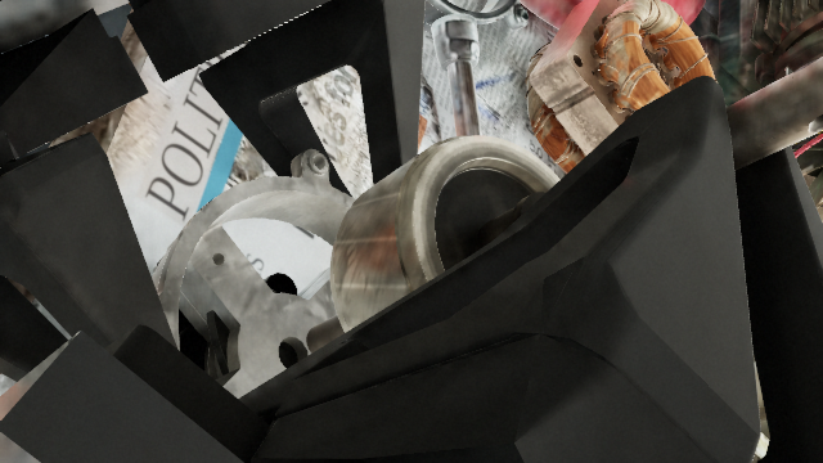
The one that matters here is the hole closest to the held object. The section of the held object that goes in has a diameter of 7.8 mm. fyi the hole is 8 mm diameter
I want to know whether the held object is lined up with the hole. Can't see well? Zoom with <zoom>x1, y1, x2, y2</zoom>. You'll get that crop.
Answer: <zoom>240, 260, 380, 400</zoom>
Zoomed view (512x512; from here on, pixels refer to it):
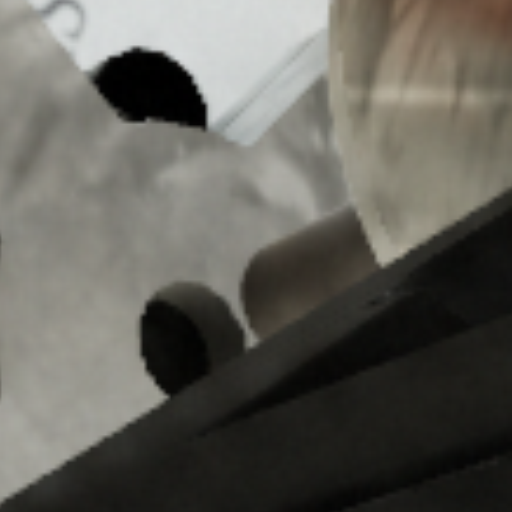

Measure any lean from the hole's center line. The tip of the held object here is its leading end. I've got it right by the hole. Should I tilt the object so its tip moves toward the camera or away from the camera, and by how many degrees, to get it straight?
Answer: Tip toward the camera, 7°

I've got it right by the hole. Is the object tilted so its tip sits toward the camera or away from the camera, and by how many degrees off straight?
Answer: Tip away from the camera, 7°

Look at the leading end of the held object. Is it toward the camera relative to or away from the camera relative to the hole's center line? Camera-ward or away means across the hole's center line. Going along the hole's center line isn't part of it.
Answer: Away
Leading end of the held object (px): [294, 299]
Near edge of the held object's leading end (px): [246, 321]
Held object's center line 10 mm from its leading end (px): [376, 259]
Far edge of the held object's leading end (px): [341, 278]
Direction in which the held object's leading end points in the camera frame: [-0.57, 0.34, 0.75]
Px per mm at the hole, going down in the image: 15.7
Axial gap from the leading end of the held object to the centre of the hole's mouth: 6.5 mm
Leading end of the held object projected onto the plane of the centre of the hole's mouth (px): [235, 325]
